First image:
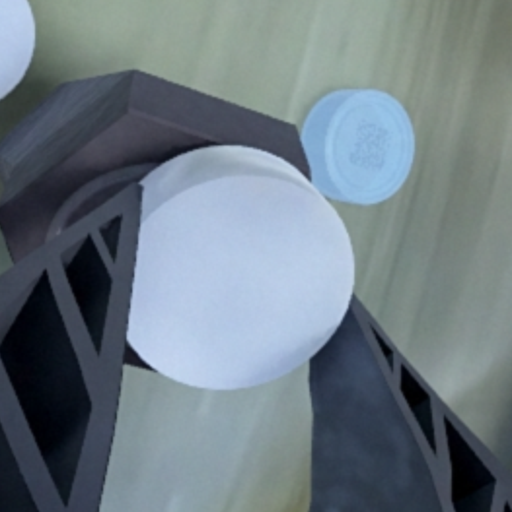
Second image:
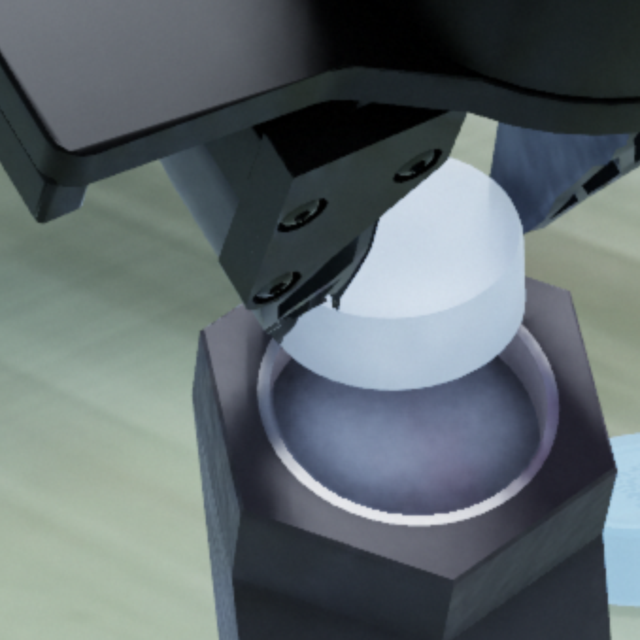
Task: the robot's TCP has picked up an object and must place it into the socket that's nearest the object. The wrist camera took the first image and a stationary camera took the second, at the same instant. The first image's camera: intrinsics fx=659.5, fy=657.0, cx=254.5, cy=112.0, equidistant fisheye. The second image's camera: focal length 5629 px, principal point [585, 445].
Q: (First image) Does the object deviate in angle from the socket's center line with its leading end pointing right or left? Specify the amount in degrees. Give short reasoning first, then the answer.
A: Leading end at [221, 252]
10 mm back along its center line: [235, 284]
If it were straight, that would be at [225, 298]
The difference has a component of 10.3 px right
At about 7.65 px/mm, that's 10.3 / 7.65 = 1.3 mm
Its tail end leans asin(1.3 / 10) = 7° that way, so its leading end points left
=> Left, 7 deg

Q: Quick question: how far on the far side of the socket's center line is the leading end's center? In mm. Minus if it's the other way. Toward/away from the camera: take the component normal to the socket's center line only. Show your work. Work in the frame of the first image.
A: The first image: leading end at [221, 252], socket at [164, 268]
The second image: leading end at [395, 303], socket at [408, 398]
Let g be the gap along the axis, d the offset away from the first image's camera, and s the offset to the right in the first image
s ≈ 8.5 mm
In the first image it looks -2.5 mm out along the axis: 0.63 g + 0.78 d - 0.05 s = -2.5
In the second image it looks 11.3 mm out along the axis: 0.57 g - 0.26 d + 0.78 s = 11.3
Solving: g = 5.1 mm, d = -6.8 mm
=> -6.8

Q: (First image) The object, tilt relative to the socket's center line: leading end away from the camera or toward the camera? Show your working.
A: Leading end at [221, 252]
10 mm back along its center line: [235, 284]
If it were straight, that would be at [225, 298]
The difference has a component of 12.0 px toward the camera
At about 5.71 px/mm, that's 12.0 / 5.71 = 2.1 mm
Its tail end leans asin(2.1 / 10) = 12° that way, so its leading end points away from the camera
=> Away
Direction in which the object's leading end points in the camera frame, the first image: [-0.23, -0.22, 0.95]
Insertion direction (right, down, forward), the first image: [-0.09, -0.43, 0.90]
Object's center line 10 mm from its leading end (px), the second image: [393, 244]
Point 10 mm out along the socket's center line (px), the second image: [417, 352]
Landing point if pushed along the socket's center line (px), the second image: [391, 327]
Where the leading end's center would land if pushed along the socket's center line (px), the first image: [219, 232]

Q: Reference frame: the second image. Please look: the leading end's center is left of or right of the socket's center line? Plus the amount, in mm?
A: Left, 3.7 mm

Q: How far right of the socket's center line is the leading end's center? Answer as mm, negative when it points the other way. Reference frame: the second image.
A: -3.7
